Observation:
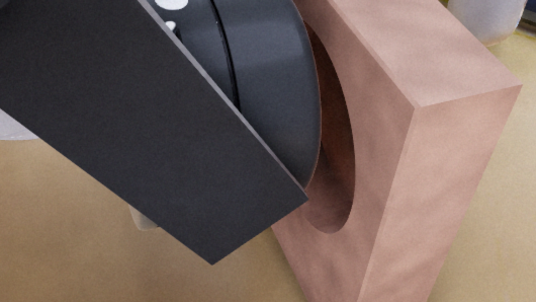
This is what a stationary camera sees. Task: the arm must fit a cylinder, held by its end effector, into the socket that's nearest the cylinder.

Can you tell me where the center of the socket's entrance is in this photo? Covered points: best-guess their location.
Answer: (303, 127)
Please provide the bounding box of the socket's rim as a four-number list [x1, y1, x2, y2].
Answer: [263, 14, 355, 233]
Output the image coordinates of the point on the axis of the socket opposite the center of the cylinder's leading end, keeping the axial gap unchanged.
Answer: (290, 129)
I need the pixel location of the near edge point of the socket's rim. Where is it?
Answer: (350, 121)
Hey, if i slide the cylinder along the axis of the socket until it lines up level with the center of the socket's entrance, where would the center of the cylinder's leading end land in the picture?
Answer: (294, 87)
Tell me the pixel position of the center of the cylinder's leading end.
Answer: (281, 90)
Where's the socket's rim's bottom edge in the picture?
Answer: (324, 233)
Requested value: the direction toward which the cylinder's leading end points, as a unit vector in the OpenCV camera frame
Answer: [0.93, -0.17, 0.32]
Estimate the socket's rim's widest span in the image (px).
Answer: 222 px
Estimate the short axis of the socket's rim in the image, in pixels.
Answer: 81 px
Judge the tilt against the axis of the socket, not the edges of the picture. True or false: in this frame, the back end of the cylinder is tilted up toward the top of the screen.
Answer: True
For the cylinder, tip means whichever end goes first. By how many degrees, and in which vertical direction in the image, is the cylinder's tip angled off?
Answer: 3° down
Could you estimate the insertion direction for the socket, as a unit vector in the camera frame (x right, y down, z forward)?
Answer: [0.92, -0.23, 0.32]
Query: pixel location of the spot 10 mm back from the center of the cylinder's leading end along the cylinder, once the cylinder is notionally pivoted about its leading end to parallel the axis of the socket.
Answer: (244, 97)
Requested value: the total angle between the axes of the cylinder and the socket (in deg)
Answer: 3°
